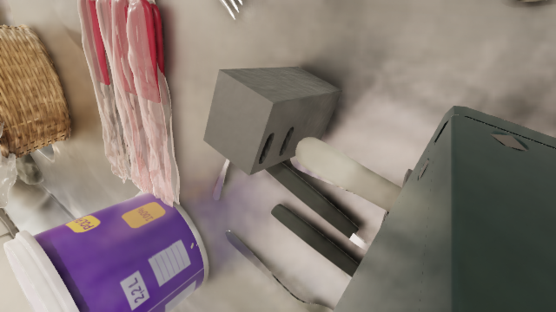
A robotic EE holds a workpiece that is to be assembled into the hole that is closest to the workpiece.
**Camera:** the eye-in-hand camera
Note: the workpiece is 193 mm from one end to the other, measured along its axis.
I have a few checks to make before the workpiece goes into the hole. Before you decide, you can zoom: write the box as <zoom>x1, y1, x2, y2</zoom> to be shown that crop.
<zoom>240, 80, 440, 280</zoom>
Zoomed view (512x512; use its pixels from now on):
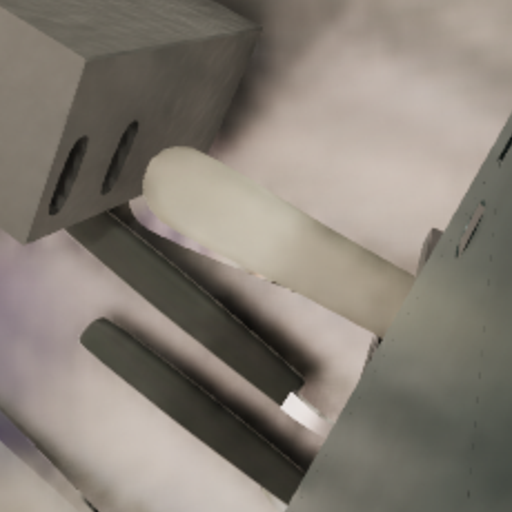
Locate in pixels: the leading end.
[147, 169]
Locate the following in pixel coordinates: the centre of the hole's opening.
[119, 158]
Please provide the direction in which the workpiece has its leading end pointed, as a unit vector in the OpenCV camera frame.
[-0.79, -0.47, 0.40]
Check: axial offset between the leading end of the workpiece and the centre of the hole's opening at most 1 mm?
No
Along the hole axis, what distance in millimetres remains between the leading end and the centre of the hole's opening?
8.9 mm
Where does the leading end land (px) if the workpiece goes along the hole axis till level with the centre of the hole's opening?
[117, 149]
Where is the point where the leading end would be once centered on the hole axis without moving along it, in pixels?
[149, 178]
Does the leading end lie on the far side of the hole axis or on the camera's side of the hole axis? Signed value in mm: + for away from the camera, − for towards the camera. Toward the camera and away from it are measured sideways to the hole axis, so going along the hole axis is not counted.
-3.9
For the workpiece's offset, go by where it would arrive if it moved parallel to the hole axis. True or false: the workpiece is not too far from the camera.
True
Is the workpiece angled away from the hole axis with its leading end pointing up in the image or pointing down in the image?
Down
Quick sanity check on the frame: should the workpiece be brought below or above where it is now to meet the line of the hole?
Below
